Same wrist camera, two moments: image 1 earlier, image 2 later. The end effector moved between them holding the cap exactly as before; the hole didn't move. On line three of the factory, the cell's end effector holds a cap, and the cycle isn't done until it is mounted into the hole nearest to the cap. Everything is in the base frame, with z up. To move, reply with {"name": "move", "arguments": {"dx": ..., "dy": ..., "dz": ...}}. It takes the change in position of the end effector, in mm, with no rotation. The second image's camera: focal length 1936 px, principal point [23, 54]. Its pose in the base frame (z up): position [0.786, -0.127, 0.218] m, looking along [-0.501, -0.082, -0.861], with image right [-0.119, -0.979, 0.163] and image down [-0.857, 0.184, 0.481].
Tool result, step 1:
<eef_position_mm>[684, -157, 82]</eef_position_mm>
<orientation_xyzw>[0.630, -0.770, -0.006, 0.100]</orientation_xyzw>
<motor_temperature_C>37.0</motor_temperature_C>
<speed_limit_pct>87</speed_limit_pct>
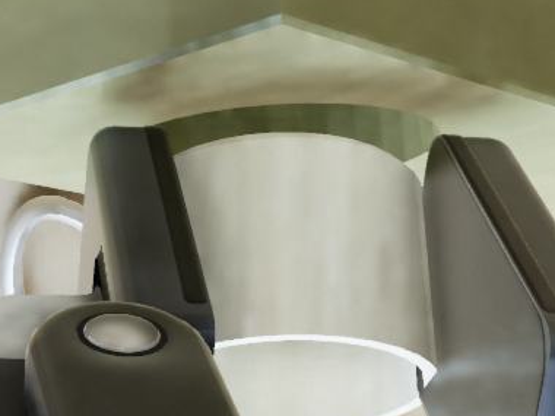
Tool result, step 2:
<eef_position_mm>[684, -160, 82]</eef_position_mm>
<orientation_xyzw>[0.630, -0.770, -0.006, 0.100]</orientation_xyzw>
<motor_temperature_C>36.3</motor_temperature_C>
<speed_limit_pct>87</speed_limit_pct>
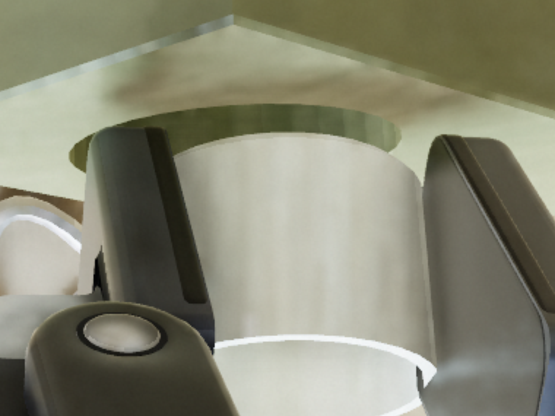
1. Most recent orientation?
[0.630, -0.770, -0.006, 0.100]

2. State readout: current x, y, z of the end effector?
[684, -160, 82]

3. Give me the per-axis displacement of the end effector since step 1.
[0, -3, 0]
